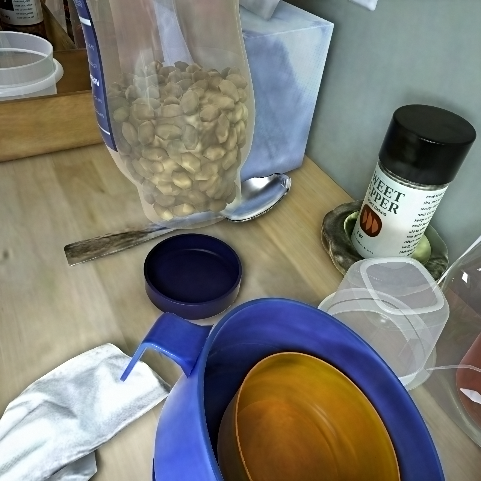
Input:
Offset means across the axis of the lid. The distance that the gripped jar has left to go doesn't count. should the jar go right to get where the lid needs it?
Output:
yes
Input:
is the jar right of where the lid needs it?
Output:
no
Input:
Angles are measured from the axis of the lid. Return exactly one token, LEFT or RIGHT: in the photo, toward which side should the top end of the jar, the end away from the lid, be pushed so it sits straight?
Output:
RIGHT
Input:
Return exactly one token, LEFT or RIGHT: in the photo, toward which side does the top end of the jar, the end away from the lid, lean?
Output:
LEFT
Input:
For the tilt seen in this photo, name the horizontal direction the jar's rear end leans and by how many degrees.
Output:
Left, 9.2°
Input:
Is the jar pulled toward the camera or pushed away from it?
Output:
pushed
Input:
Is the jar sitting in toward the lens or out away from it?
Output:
out
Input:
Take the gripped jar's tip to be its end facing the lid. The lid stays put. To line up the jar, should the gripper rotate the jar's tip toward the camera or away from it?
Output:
Rotate the tip 5.8° away from the camera.
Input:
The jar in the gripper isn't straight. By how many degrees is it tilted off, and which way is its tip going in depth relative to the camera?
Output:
5.8°, tip toward the camera
